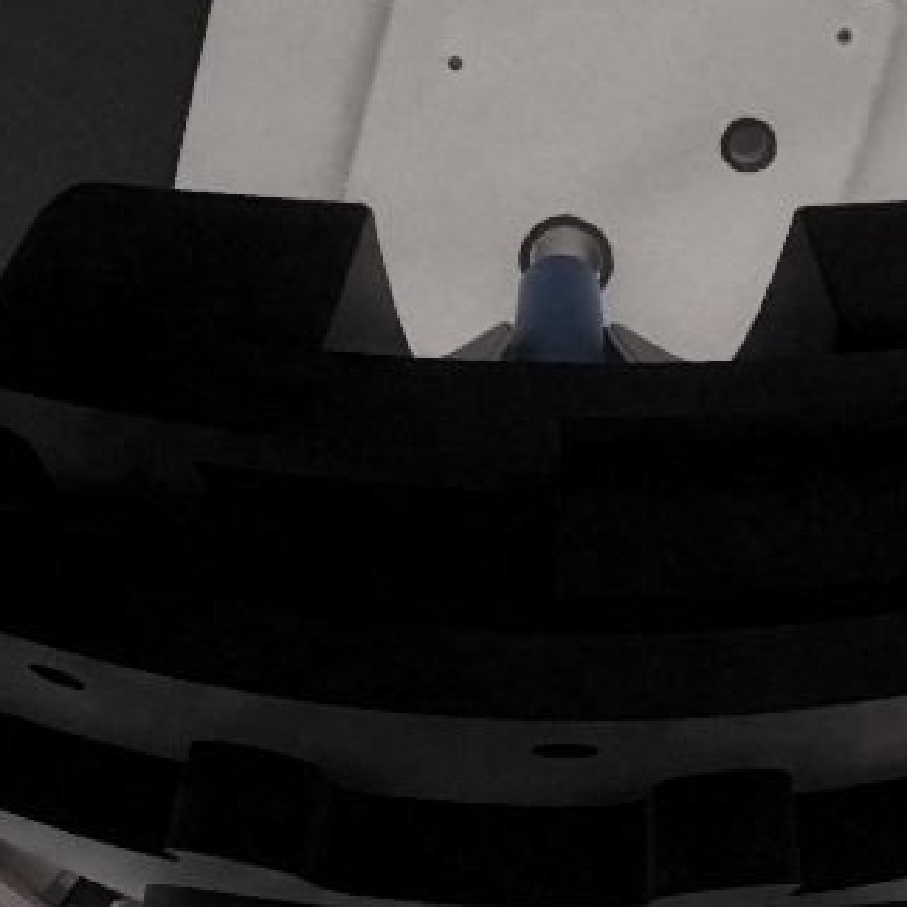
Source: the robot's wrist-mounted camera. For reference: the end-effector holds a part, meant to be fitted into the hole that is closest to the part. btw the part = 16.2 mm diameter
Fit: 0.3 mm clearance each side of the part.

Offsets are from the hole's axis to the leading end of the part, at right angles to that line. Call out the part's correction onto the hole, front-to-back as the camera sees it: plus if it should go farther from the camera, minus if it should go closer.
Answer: +3.9 mm
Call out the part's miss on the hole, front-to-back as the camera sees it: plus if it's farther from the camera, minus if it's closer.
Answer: -3.9 mm
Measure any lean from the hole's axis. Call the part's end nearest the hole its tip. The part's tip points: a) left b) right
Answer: a
